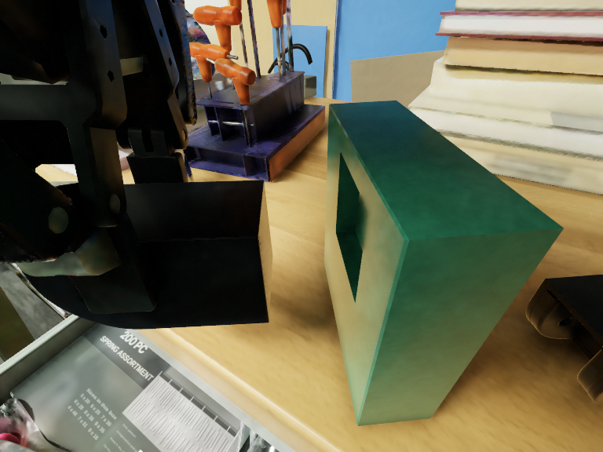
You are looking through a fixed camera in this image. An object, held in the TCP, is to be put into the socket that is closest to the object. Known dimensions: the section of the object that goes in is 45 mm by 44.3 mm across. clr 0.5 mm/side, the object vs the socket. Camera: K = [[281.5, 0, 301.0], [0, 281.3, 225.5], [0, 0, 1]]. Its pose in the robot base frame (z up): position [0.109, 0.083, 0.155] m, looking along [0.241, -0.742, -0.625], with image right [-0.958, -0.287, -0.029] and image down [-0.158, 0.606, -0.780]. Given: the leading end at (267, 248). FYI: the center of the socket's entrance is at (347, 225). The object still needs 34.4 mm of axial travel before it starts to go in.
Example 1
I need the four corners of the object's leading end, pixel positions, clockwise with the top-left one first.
(264, 179), (273, 254), (270, 323), (257, 236)
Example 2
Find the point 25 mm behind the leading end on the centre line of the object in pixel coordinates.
(209, 251)
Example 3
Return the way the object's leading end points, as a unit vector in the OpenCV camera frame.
[1.00, -0.06, 0.03]
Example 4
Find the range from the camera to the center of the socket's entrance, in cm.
11.9 cm
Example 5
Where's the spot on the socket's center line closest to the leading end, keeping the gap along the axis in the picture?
(265, 231)
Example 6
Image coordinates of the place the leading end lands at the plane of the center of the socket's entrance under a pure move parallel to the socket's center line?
(345, 242)
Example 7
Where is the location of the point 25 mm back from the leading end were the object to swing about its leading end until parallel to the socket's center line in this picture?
(209, 252)
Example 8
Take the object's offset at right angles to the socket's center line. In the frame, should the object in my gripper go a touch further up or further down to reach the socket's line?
up
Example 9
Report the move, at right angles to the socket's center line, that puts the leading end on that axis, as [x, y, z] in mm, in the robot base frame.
[0.0, 0.1, 9.5]
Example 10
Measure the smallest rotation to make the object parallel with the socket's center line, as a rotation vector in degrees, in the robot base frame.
[0, 0, 1]
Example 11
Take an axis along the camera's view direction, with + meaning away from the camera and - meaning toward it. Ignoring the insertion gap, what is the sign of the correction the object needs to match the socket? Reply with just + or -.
-
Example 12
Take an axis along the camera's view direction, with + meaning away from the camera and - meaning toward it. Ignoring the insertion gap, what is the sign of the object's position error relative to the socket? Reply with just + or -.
+
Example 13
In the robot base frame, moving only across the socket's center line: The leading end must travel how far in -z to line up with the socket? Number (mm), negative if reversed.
-9.5
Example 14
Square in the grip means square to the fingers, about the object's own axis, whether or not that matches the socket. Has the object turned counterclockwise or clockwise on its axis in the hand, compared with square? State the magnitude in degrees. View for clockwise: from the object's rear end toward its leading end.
1° clockwise
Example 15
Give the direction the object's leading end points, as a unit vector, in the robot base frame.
[-0.94, -0.34, 0.00]
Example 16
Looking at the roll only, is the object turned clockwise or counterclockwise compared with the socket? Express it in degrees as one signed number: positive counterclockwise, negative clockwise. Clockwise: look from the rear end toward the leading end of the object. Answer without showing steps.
+4
